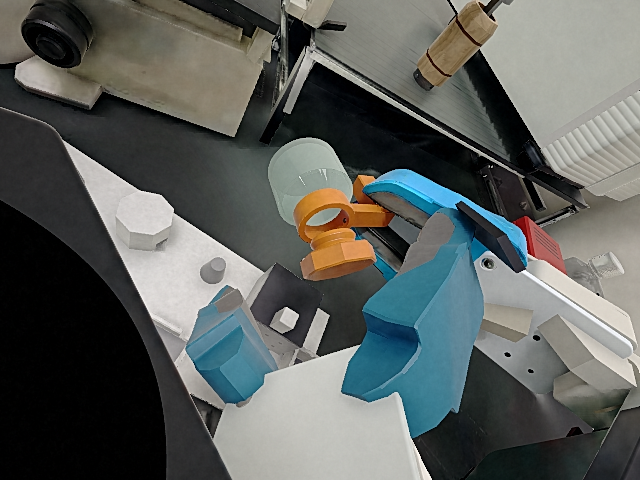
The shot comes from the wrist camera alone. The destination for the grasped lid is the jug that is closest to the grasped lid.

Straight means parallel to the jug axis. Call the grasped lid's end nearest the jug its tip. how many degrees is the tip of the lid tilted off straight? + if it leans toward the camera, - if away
+18°

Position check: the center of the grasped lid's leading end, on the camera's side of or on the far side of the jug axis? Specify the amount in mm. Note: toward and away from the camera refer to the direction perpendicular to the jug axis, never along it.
Far side, 0.1 mm
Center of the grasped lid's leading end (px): [331, 236]
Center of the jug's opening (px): [327, 225]
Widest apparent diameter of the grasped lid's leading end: 45 px
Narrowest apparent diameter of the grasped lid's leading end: 13 px
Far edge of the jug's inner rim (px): [332, 237]
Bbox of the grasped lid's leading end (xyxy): [310, 227, 353, 244]
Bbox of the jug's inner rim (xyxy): [304, 207, 349, 240]
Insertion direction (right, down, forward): [-0.30, -0.76, 0.58]
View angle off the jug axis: 52 degrees
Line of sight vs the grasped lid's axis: 73 degrees
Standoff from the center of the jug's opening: 10.1 mm
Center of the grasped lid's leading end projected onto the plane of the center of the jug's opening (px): [326, 225]
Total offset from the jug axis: 0.3 mm
